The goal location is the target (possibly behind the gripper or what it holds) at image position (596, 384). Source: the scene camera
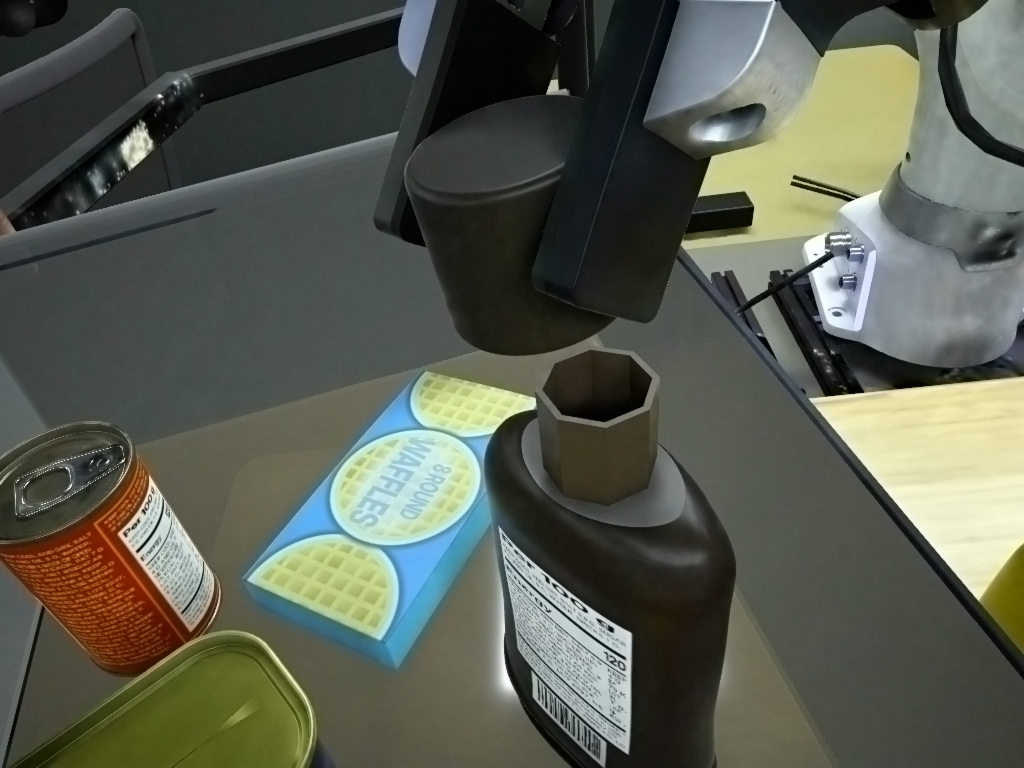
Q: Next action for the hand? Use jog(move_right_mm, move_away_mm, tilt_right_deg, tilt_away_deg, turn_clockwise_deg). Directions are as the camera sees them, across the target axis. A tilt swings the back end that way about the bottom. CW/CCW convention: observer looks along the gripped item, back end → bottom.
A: jog(8.6, 13.6, 8, 1, 0)
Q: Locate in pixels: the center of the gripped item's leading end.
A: (542, 294)
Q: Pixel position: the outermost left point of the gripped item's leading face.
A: (452, 311)
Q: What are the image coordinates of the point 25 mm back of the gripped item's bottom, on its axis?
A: (503, 152)
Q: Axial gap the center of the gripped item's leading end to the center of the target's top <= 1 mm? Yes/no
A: no
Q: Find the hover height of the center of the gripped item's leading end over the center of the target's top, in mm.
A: 32.4 mm
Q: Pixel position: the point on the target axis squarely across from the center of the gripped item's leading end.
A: (591, 245)
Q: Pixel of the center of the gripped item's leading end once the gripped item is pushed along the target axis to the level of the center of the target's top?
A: (556, 434)
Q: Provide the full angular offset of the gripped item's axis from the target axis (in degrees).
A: 8°
